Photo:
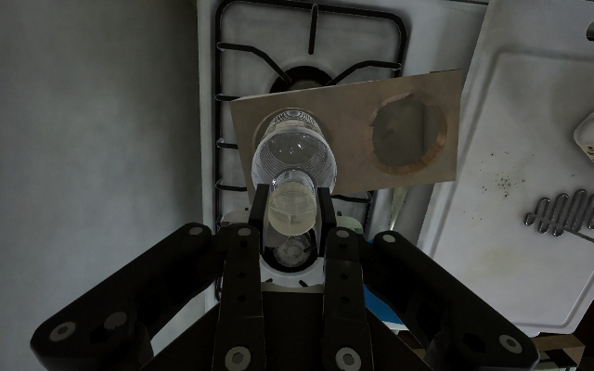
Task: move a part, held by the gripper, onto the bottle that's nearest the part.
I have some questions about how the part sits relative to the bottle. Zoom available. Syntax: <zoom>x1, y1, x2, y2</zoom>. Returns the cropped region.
<zoom>240, 160, 340, 260</zoom>
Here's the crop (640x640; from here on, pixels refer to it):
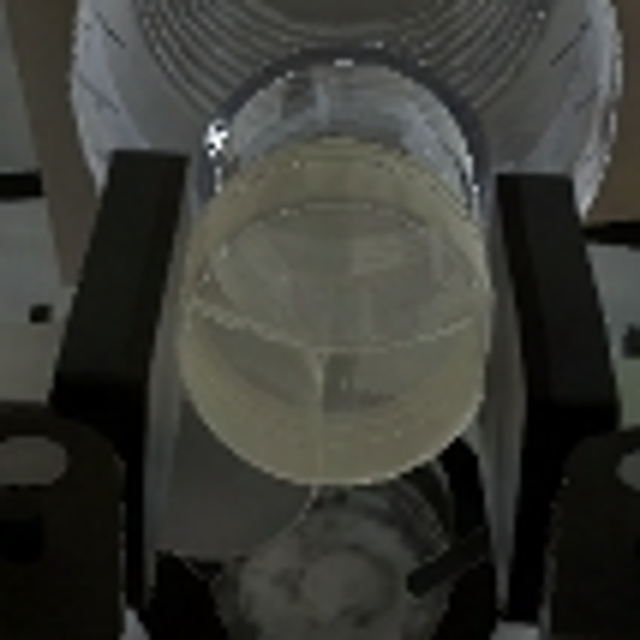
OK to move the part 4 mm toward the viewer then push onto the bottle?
Yes. It's already straight, so go ahead.
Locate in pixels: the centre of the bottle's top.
(344, 230)
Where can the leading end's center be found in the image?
(336, 286)
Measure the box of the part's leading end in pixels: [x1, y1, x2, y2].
[181, 139, 491, 425]
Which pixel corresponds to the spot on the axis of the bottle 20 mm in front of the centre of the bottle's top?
(345, 325)
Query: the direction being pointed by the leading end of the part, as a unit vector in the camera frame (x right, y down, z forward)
[-0.02, -0.32, 0.95]
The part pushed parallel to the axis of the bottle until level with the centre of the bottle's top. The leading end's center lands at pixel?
(336, 268)
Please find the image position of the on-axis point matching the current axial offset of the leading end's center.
(345, 246)
